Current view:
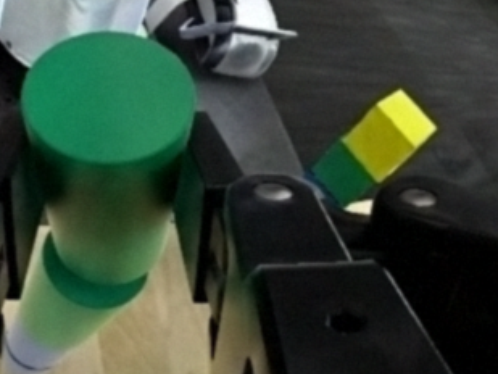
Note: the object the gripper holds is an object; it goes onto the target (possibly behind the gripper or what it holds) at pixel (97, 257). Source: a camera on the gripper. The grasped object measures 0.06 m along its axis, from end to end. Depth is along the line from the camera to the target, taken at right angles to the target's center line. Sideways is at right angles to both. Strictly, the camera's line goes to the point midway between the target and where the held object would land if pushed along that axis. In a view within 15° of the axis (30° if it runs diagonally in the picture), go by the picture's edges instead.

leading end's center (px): (109, 233)
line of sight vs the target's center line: 26°
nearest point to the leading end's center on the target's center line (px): (103, 249)
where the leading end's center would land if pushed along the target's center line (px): (103, 242)
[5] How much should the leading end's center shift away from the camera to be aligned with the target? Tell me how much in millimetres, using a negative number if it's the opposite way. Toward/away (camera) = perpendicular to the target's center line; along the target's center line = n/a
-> -5
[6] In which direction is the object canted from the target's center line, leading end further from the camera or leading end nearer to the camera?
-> further
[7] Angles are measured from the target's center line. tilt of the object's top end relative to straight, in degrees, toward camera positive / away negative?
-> +9°
